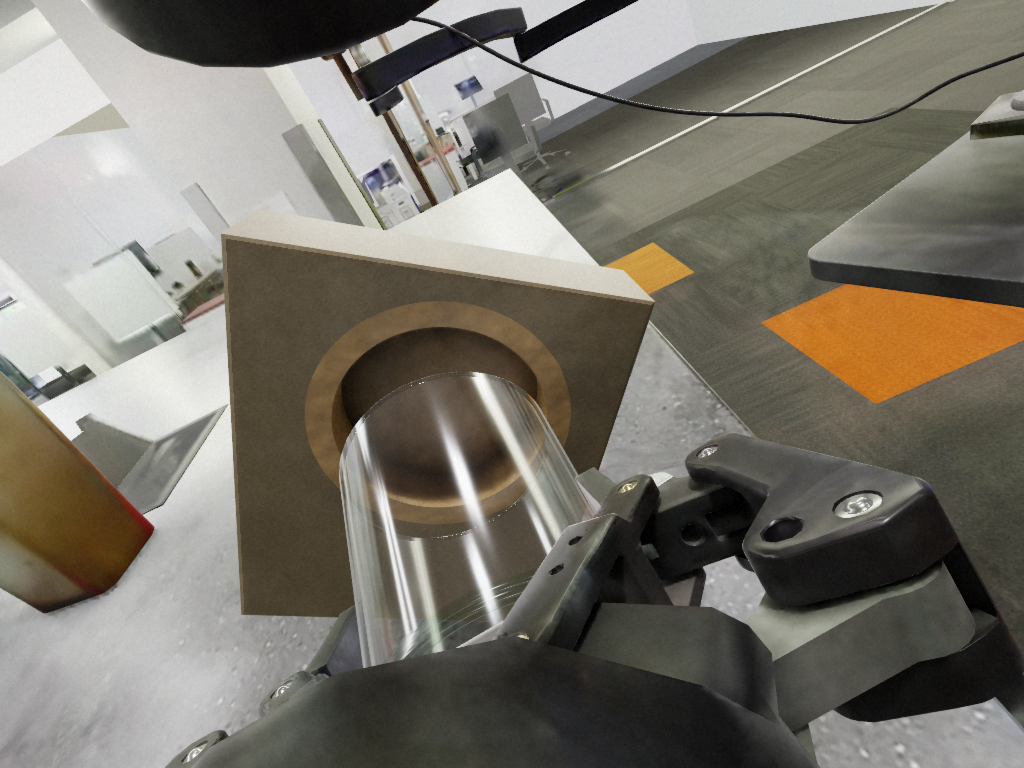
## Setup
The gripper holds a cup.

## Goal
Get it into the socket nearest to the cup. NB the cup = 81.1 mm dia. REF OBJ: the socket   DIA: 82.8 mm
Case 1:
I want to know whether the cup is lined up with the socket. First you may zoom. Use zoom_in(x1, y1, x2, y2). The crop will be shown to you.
zoom_in(230, 240, 690, 700)
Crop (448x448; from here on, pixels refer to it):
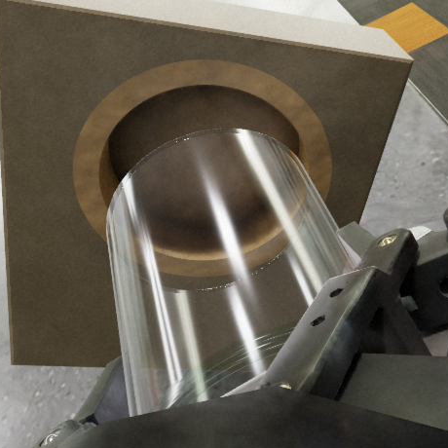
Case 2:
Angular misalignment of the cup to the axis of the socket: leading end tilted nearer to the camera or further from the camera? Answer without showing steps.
Nearer
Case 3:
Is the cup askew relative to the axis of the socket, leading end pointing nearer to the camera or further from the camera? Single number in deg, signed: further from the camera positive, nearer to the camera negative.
-3
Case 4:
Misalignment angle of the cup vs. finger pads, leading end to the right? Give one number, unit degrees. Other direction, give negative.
1
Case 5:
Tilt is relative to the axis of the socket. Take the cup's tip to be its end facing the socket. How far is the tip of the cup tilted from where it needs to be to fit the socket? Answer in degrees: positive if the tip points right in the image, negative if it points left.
-11°
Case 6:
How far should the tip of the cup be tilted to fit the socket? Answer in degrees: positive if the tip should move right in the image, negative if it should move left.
+11°
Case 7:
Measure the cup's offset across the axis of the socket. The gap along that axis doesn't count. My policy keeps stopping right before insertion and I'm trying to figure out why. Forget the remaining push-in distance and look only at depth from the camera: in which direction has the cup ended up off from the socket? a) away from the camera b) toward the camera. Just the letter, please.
a
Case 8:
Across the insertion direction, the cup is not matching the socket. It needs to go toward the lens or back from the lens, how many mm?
Toward the lens, 10.8 mm.
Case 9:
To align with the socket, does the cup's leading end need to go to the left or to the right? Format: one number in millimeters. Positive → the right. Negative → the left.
-2.4
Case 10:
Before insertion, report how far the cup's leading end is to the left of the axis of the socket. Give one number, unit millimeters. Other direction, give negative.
-2.4
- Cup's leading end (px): (213, 215)
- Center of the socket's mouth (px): (206, 180)
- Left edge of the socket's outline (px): (99, 183)
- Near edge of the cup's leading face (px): (213, 127)
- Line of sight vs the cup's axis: 41 degrees
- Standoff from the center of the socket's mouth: 8.9 mm
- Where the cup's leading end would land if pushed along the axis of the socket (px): (213, 202)
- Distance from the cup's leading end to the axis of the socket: 11.1 mm
